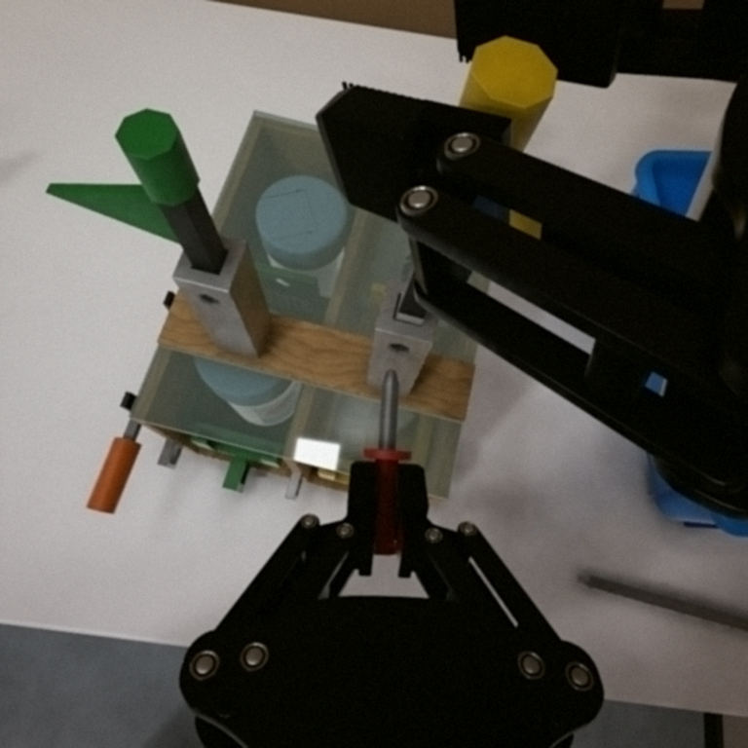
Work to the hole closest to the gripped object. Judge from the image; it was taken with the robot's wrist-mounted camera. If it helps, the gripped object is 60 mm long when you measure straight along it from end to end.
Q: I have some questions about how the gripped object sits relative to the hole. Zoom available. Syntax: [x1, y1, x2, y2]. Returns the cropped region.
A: [330, 330, 470, 470]
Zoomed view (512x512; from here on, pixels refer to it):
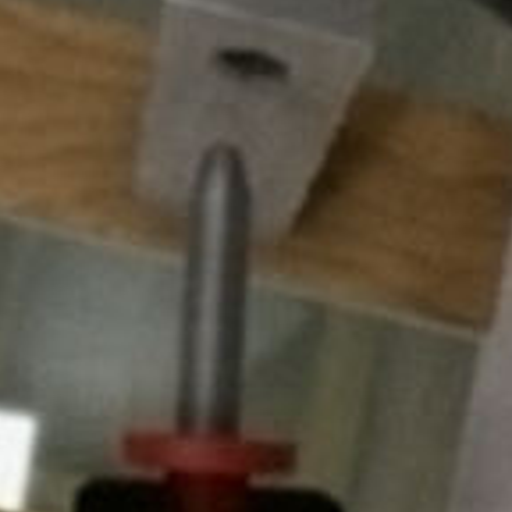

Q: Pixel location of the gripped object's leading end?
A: (223, 146)

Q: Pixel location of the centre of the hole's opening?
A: (253, 67)

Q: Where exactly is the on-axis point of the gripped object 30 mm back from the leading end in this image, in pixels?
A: (205, 470)

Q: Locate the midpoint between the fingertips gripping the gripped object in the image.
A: (201, 494)

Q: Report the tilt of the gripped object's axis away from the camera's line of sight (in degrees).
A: 82 degrees

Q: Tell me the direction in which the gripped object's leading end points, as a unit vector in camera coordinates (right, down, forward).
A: [0.06, -0.99, 0.14]

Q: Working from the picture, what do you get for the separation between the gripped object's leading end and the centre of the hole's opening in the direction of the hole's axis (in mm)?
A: 9.6 mm

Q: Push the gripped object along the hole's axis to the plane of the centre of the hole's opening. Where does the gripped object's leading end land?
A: (246, 53)

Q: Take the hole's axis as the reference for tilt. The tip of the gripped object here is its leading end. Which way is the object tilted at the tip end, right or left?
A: Left

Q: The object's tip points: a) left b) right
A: a

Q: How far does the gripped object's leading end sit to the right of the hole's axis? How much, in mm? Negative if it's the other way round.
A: -1.0

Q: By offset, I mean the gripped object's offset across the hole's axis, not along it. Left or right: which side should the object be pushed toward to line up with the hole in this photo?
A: right

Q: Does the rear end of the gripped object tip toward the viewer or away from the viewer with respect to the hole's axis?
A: Away

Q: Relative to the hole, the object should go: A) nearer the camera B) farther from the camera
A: B

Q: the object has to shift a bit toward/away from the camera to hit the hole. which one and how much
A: away, 3.0 mm
